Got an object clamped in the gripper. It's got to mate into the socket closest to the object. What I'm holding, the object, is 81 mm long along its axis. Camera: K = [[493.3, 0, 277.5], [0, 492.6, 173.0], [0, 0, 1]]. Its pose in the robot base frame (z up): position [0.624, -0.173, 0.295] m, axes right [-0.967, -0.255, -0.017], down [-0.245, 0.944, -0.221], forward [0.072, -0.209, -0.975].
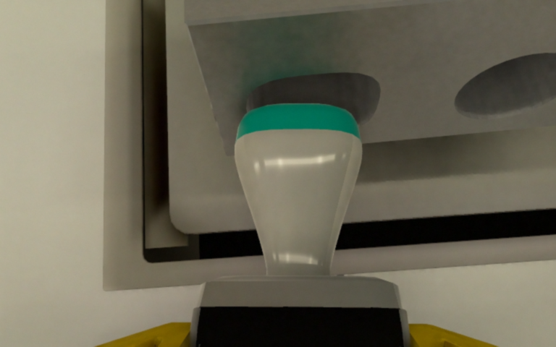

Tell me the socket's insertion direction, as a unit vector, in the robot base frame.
[0.33, -0.92, -0.20]
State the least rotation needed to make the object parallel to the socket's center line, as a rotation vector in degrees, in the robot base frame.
[0, -1, 5]
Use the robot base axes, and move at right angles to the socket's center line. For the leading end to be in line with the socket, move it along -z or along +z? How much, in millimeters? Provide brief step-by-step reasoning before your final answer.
Move right ≈ 3.8 mm, along [-0.93, -0.35, 0.08]
Move to the far side ≈ 0.0 mm, along [-0.14, 0.16, -0.98]
z: 3.8 × 0.08 + 0.0 × -0.98 = 0.3 mm
So: +z, 0.3 mm
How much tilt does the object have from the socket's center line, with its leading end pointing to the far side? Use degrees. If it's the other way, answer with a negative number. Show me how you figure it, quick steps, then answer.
Leading end at (297, 120)
30 mm back along its center line: (298, 248)
If it were straight, that would be at (312, 248)
The difference has a component of 0.7 px to the near side
At about 1.33 px/mm, that's 0.7 / 1.33 = 0.5 mm
Its back end leans asin(0.5 / 30) = 1° that way, so its leading end points to the far side
So: 1
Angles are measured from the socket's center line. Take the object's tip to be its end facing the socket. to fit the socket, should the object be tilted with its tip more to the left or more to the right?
left
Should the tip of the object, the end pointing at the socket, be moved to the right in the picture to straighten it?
No
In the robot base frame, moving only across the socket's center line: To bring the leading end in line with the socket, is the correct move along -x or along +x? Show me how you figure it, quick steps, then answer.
Move right ≈ 3.8 mm, along [-0.93, -0.35, 0.08]
Move to the far side ≈ 0.0 mm, along [-0.14, 0.16, -0.98]
x: 3.8 × -0.93 + 0.0 × -0.14 = -3.5 mm
So: -x
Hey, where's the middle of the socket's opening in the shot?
(312, 108)
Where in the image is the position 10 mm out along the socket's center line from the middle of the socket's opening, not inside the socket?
(318, 147)
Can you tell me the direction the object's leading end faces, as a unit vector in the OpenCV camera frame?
[0.01, -0.91, 0.42]
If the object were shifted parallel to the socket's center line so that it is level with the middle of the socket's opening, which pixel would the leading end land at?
(296, 110)
